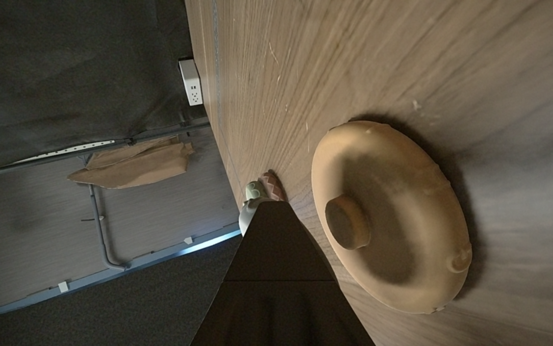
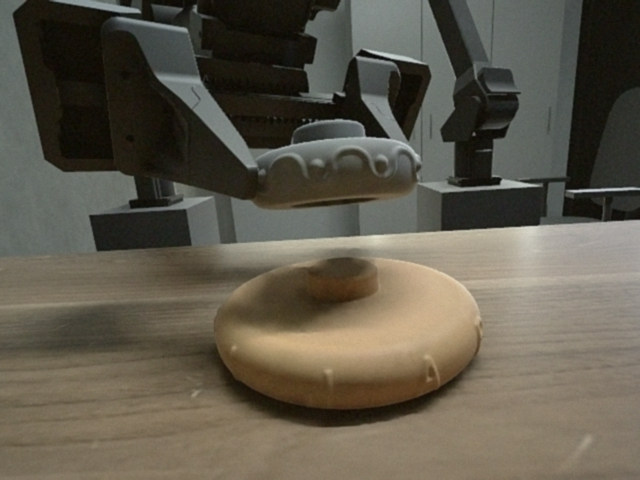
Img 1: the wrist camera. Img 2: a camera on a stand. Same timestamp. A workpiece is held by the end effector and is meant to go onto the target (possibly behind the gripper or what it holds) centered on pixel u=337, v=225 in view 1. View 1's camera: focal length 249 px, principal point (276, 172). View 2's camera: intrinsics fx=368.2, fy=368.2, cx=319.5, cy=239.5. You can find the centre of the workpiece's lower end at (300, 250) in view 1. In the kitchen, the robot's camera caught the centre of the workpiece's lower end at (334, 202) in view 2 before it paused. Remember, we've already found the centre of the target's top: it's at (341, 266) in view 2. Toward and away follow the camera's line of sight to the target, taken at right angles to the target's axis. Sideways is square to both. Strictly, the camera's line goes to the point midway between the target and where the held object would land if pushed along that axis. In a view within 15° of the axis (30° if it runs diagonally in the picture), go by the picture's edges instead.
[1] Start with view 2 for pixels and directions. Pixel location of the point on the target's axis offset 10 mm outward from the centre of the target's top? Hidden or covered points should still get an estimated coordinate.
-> (340, 239)
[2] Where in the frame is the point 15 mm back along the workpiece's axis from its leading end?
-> (330, 161)
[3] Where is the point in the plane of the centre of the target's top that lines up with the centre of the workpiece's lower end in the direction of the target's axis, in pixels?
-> (337, 263)
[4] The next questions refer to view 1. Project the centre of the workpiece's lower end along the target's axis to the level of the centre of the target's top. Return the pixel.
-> (342, 233)
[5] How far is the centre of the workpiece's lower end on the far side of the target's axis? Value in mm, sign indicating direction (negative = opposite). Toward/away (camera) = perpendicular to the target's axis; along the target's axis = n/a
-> -1.0
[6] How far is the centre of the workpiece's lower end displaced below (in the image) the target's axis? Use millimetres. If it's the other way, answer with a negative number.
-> 3.9
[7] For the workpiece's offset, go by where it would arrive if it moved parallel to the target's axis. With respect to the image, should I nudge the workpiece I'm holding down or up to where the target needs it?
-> up
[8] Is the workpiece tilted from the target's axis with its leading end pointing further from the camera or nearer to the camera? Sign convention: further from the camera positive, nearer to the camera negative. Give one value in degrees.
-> 1
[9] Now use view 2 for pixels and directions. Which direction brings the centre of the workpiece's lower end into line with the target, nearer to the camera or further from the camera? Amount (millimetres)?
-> 3.8 mm nearer
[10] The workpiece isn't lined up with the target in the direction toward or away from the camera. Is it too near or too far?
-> Too far
